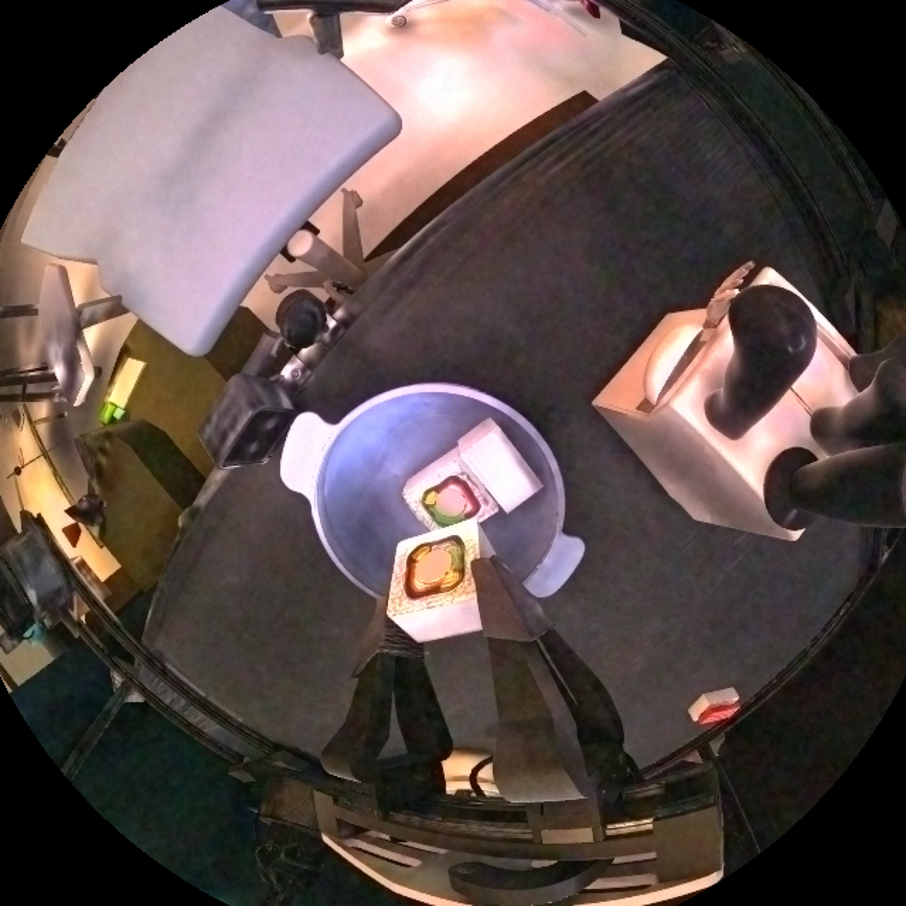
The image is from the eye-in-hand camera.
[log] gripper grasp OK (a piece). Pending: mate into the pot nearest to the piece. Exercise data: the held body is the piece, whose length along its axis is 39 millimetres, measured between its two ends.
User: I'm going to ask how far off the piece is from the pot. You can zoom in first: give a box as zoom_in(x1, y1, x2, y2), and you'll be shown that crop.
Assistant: zoom_in(210, 330, 610, 730)
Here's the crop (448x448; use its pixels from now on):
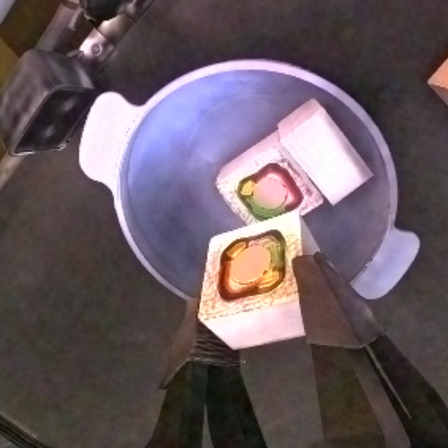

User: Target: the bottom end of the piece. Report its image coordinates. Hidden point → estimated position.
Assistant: (265, 242)

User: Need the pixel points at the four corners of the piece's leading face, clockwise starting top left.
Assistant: (210, 237), (298, 209), (319, 245), (237, 269)

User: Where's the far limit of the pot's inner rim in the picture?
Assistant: (245, 314)

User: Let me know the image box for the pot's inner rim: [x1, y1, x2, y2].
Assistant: [121, 69, 388, 314]

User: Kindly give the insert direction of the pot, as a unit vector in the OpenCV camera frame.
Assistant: [0.01, -0.29, 0.96]

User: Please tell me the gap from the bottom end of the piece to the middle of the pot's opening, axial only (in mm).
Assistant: 10.4

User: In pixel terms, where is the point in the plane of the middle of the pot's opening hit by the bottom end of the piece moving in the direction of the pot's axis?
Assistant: (266, 228)

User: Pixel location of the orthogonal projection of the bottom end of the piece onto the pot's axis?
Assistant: (251, 223)

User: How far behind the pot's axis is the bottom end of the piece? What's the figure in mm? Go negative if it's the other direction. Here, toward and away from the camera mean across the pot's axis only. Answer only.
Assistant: 7.8

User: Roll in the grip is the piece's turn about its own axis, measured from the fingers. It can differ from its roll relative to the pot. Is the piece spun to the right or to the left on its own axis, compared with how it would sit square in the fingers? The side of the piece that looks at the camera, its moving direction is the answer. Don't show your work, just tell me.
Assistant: Right

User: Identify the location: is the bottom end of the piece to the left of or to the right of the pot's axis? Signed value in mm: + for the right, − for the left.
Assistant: 6.0

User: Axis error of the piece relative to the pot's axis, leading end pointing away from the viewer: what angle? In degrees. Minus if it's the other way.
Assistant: -15

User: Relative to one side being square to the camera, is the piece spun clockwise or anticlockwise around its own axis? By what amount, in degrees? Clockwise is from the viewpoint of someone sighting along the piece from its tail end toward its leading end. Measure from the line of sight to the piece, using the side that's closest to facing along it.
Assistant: 26° anticlockwise

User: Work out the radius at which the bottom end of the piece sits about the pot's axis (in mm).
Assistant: 9.8
